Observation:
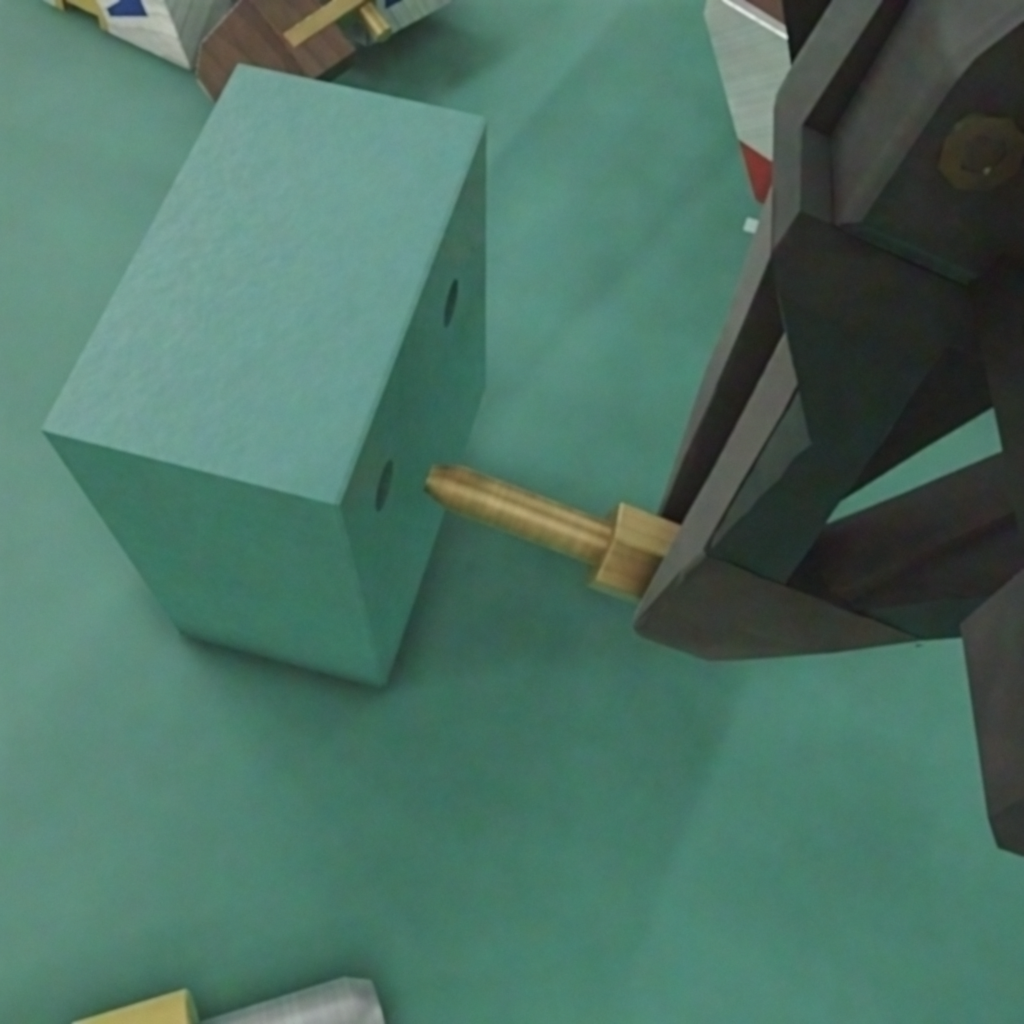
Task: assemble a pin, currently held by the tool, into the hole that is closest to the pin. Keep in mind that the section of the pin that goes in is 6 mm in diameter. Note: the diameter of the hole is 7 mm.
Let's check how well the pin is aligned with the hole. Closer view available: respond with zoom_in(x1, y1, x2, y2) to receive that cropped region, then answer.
zoom_in(290, 270, 670, 650)
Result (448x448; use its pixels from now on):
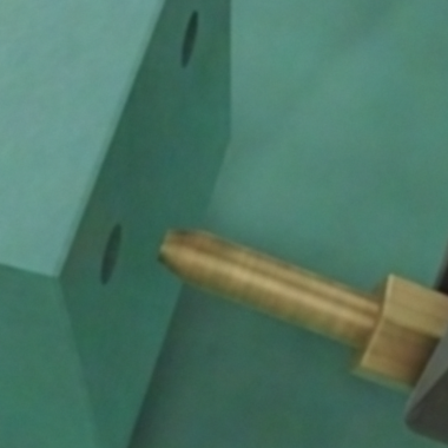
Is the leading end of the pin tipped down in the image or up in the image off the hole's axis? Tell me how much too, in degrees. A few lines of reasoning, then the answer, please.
Leading end at (162, 244)
30 mm back along its center line: (413, 340)
If it were straight, that would be at (430, 311)
The difference has a component of 32.0 px down in the image
At about 9.13 px/mm, that's 32.0 / 9.13 = 3.5 mm
Its tail end leans asin(3.5 / 30) = 7° that way, so its leading end points up in the image
Final answer: Up, 7°
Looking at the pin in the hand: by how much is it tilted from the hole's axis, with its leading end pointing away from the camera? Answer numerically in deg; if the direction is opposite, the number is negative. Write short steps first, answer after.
If it were straight, the pin would be seen about 80° from end-on
It's seen about 92° from end-on
Its tail end leans 92 - 80 = 12° away from the camera, so its leading end points towards the camera
Final answer: -12
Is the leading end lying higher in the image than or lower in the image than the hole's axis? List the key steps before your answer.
Leading end at (162, 244), hole at (111, 254)
Gap along the axis ≈ 4.9 mm
Pushed straight in, it lands at (119, 234)
Its miss has a component of 21.5 px up in the image
Scale that way ≈ 9.17 px/mm
Offset = 21.5 / 9.17 = 2.3 mm
Final answer: Higher
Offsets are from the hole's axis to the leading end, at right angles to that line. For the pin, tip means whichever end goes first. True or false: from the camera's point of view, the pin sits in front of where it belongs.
False
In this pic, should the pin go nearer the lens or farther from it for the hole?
Nearer
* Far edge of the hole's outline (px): (117, 255)
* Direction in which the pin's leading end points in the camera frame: [-0.93, -0.35, -0.12]
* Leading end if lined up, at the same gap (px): (154, 265)
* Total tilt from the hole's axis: 14°
